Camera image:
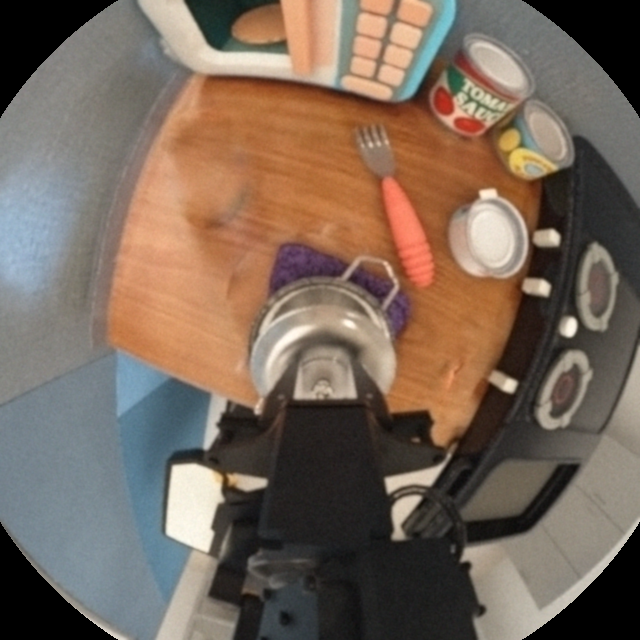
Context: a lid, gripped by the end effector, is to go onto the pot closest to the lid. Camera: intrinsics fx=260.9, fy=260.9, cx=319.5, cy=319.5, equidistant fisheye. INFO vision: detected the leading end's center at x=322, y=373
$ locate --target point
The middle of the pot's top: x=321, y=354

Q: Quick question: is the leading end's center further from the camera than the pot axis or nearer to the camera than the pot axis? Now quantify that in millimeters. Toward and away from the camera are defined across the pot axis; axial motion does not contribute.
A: 9 mm further
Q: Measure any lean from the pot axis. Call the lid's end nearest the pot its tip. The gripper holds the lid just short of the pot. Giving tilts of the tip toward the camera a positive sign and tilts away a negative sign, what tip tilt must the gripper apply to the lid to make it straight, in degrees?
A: -14°
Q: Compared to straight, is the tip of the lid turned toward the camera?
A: Yes
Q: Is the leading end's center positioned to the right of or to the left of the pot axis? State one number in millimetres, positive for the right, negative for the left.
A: 1
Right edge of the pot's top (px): x=395, y=353
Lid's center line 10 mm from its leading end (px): x=322, y=382
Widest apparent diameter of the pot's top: 146 px
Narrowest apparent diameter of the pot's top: 141 px
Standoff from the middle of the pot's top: 11 mm
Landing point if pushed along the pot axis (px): x=322, y=367
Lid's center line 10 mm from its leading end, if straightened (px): x=322, y=379
